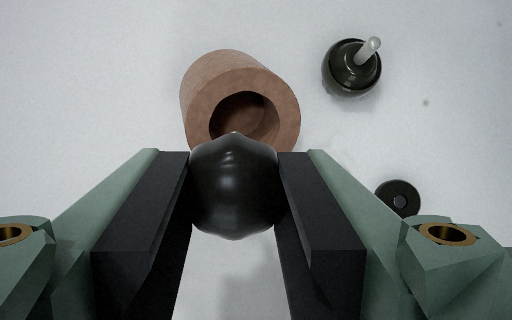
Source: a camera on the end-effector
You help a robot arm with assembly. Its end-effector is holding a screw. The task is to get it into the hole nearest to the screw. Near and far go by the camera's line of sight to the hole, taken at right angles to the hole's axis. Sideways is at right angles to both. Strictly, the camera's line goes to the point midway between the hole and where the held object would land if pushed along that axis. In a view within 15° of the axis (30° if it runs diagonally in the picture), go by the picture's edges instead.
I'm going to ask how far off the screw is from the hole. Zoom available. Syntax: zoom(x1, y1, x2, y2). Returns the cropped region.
zoom(170, 40, 360, 230)
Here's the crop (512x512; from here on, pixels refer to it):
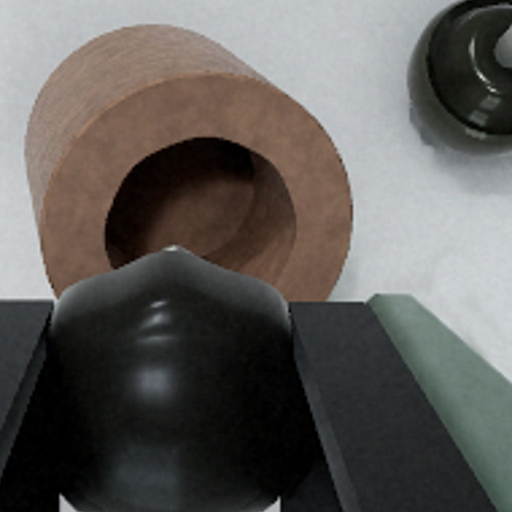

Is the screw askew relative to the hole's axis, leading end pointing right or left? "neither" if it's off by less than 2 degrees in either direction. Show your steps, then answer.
Leading end at (174,268)
30 mm back along its center line: (171,411)
If it were straight, that would be at (231,382)
The difference has a component of 66.7 px left
At about 11.09 px/mm, that's 66.7 / 11.09 = 6.0 mm
Its tail end leans asin(6.0 / 30) = 12° that way, so its leading end points right
Answer: Right

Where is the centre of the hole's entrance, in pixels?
(202,233)

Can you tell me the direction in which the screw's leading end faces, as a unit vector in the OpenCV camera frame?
[-0.04, -0.48, 0.88]

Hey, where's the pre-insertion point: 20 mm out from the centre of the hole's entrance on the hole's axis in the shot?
(239,293)

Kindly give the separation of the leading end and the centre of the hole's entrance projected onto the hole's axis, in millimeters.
6.6 mm

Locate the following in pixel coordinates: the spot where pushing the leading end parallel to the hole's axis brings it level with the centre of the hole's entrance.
(164,250)

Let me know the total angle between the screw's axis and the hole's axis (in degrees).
12 degrees
